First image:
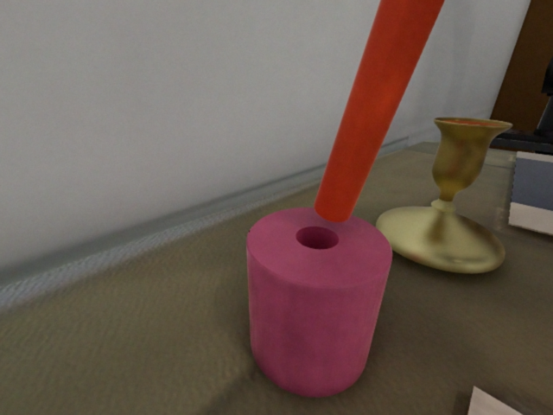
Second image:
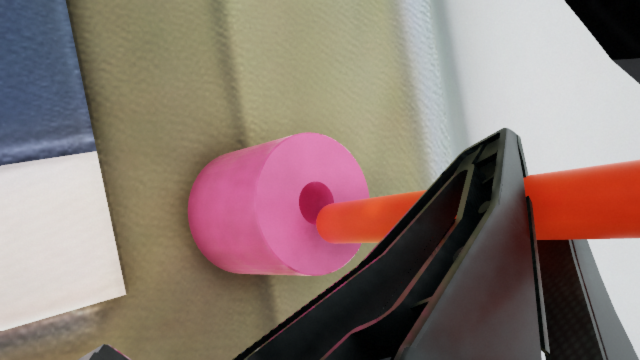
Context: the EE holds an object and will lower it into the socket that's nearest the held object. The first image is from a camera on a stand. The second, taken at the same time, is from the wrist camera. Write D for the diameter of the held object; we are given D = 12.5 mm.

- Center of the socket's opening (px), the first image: (317, 237)
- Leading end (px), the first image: (331, 211)
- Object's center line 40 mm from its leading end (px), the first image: (379, 83)
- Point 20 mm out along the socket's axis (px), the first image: (322, 179)
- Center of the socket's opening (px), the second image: (316, 203)
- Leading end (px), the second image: (333, 223)
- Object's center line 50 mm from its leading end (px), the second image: (415, 216)
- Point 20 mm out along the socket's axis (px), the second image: (356, 198)
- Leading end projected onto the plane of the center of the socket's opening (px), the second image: (320, 224)
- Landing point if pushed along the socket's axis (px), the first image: (329, 229)
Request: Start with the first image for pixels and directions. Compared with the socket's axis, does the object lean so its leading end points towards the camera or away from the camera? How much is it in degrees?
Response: Away, 9°
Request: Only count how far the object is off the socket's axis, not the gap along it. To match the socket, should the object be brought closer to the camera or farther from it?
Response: Closer
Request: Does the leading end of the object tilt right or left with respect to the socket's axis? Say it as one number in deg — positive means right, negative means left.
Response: -11
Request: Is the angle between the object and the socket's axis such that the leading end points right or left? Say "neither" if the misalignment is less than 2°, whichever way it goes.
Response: Left
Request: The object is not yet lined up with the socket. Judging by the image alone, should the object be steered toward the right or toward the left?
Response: Toward the left
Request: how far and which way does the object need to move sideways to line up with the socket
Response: 4 mm left
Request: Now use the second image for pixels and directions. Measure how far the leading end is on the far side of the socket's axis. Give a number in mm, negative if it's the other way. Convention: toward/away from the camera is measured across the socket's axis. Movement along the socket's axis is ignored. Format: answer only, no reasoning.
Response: 1
